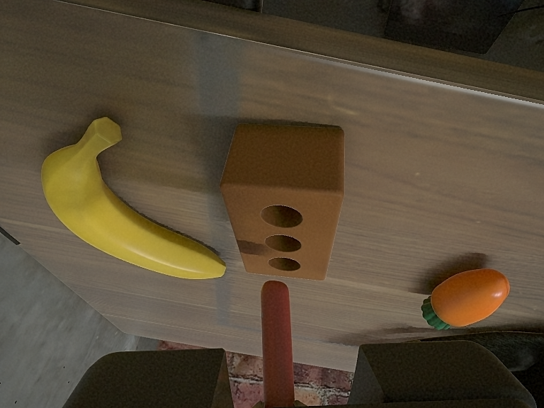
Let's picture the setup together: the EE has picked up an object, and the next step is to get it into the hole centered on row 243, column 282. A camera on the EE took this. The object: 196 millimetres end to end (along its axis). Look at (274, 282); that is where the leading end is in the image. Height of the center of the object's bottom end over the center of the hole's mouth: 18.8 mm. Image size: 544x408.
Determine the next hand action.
Swing the object's rear end 4.9° left and 5.2° away from the camera, pivoting on its leading end. Shift the object 2 mm right and 10 mm toward the camera. Then push it straight in.
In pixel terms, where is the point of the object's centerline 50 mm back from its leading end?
(270, 387)
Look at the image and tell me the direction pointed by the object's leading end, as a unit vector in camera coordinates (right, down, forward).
[0.04, -0.77, 0.63]
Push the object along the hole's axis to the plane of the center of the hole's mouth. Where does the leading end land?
(278, 251)
